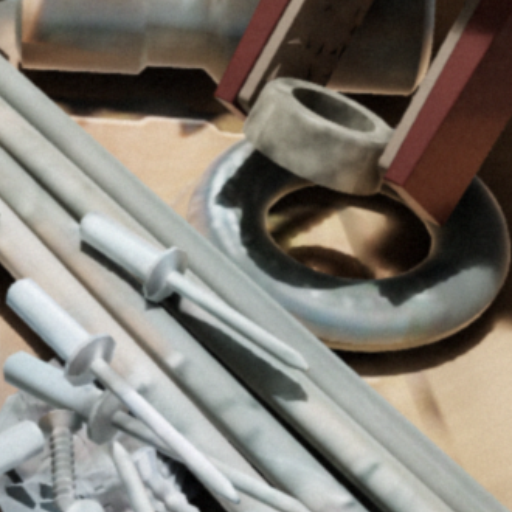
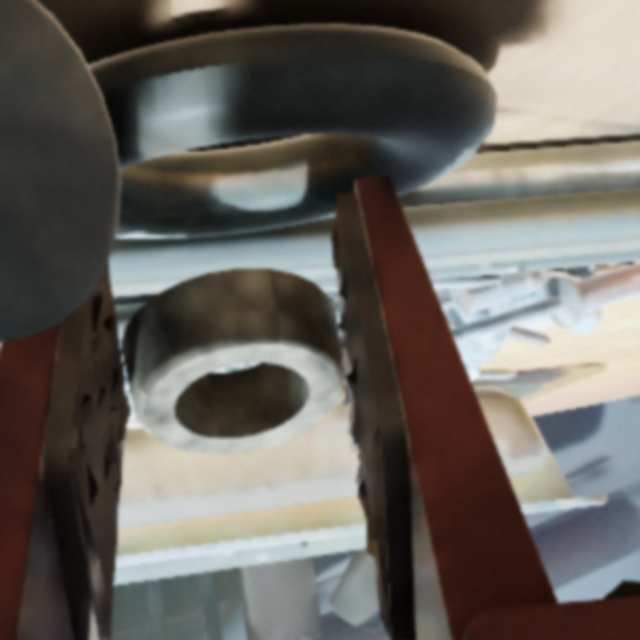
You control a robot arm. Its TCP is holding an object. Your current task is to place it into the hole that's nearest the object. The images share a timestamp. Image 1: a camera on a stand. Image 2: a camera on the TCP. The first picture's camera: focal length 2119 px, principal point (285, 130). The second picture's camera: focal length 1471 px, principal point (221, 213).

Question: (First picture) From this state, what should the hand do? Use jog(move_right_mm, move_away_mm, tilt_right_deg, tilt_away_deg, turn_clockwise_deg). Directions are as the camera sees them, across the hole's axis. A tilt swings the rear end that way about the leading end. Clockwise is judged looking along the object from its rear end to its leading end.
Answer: jog(7.7, 6.0, -15, -22, 0)
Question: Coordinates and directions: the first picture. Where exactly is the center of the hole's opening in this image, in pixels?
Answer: (353, 207)
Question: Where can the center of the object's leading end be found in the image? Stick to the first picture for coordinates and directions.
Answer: (311, 157)
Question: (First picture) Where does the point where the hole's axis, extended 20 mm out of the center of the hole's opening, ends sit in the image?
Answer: (371, 108)
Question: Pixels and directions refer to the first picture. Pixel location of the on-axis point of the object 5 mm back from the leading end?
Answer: (324, 128)
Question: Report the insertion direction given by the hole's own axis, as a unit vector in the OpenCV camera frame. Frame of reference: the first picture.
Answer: [-0.12, 0.78, 0.62]
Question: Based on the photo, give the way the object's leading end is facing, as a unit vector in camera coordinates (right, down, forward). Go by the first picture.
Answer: [-0.41, 0.87, 0.27]
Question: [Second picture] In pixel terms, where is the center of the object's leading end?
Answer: (229, 335)
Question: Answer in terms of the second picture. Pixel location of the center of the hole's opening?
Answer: (247, 188)
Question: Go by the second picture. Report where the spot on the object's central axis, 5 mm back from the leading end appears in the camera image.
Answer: (236, 375)
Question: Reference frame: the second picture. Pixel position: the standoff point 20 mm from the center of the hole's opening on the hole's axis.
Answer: (274, 384)
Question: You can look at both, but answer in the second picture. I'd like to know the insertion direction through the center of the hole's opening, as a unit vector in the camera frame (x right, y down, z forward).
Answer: [-0.13, -0.97, 0.22]
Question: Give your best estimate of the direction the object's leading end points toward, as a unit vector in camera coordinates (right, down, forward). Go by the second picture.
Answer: [-0.15, -0.76, 0.63]
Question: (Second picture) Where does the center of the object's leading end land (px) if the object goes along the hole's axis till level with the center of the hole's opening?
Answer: (213, 212)
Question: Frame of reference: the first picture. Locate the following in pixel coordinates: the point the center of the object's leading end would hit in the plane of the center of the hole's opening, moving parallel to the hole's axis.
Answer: (300, 223)
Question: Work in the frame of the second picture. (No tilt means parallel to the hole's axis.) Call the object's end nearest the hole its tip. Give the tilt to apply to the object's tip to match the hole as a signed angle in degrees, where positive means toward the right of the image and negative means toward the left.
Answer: +3.2°
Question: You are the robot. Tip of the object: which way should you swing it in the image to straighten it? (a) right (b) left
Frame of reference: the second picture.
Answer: a
